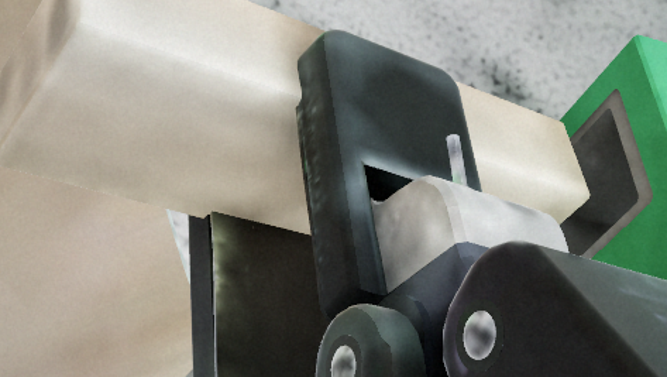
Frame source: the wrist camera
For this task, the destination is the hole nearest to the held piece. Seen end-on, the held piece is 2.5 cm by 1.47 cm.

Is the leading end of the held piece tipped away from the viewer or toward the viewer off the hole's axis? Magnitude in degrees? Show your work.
If it were straight, the held piece would be seen about 58° from end-on
It's seen about 50° from end-on
Its tail end leans 58 - 50 = 8° toward the viewer, so its leading end points away from the viewer
Answer: Away, 8°

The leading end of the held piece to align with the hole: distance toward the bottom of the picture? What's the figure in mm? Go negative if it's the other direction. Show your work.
Leading end at (524, 207), hole at (572, 204)
Gap along the axis ≈ 8.0 mm
Pushed straight in, it lands at (568, 216)
Its miss has a component of 12.9 px toward the bottom of the picture
Scale that way ≈ 6.51 px/mm
Offset = 12.9 / 6.51 = 2.0 mm
Answer: -2.0

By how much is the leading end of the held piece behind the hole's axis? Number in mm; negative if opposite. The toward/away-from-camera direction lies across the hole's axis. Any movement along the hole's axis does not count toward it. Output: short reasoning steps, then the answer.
Leading end at (524, 207), hole at (572, 204)
Gap along the axis ≈ 8.0 mm
Pushed straight in, it lands at (568, 216)
Its miss has a component of 2.1 px away from the viewer
Scale that way ≈ 3.7 px/mm
Offset = 2.1 / 3.7 = 0.6 mm
Answer: 0.6

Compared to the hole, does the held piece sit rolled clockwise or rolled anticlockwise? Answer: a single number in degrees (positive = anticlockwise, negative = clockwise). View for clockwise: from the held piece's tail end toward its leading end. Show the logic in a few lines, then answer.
Across its leading end, its midline runs from (474, 253) to (579, 158)
Matched to the hole, that would run from (473, 249) to (580, 162)
So it's rolled about 4° anticlockwise
Answer: 4

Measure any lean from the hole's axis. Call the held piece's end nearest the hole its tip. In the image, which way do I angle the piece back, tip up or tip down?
Tip up

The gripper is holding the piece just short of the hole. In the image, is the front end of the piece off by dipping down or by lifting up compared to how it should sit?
down

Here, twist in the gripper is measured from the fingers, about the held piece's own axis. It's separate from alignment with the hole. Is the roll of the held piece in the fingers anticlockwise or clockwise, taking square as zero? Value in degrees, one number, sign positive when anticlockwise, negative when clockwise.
5

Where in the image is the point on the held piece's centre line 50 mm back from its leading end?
(231, 114)

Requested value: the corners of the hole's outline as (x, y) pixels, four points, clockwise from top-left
(610, 105), (640, 199), (536, 298), (516, 207)

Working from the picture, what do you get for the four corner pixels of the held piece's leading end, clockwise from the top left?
(464, 216), (565, 120), (594, 197), (485, 293)

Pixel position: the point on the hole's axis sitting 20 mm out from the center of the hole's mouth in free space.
(460, 181)

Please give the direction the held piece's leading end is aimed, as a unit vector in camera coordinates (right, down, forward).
[0.79, 0.28, 0.54]

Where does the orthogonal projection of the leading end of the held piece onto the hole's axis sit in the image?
(529, 195)
